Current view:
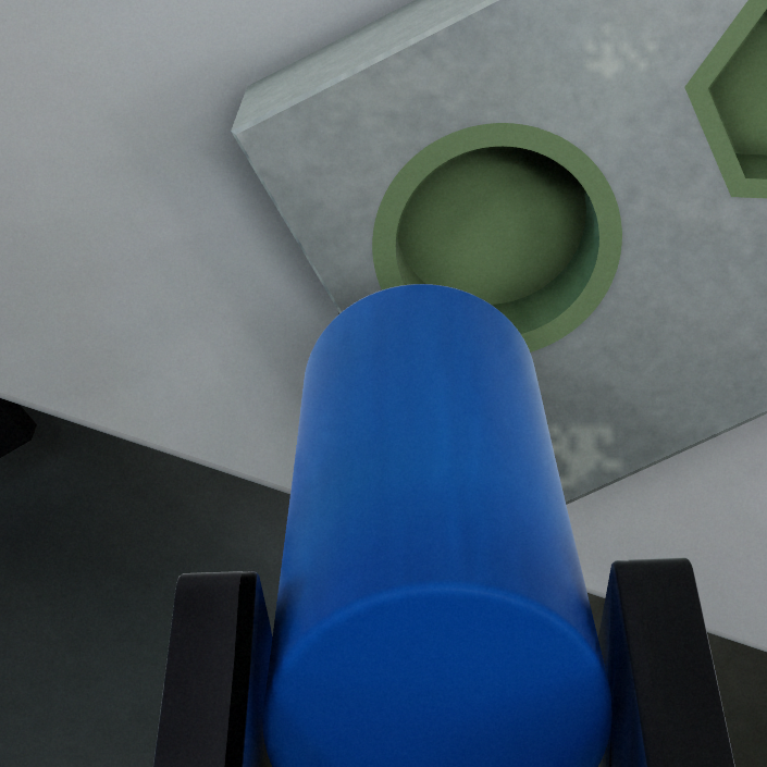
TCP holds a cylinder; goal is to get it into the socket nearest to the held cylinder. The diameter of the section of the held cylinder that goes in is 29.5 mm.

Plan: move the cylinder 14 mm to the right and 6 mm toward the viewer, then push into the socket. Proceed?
Yes. It's already straight, so go ahead.
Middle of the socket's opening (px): (497, 245)
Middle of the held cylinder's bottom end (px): (420, 388)
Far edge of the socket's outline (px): (511, 336)
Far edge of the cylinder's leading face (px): (438, 485)
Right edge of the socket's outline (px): (599, 229)
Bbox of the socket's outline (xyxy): [395, 146, 599, 337]
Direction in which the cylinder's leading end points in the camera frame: [-0.06, -0.42, 0.91]
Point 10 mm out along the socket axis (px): (504, 271)
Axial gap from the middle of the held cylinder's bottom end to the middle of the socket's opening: 30 mm
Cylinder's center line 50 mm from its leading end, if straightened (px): (439, 644)
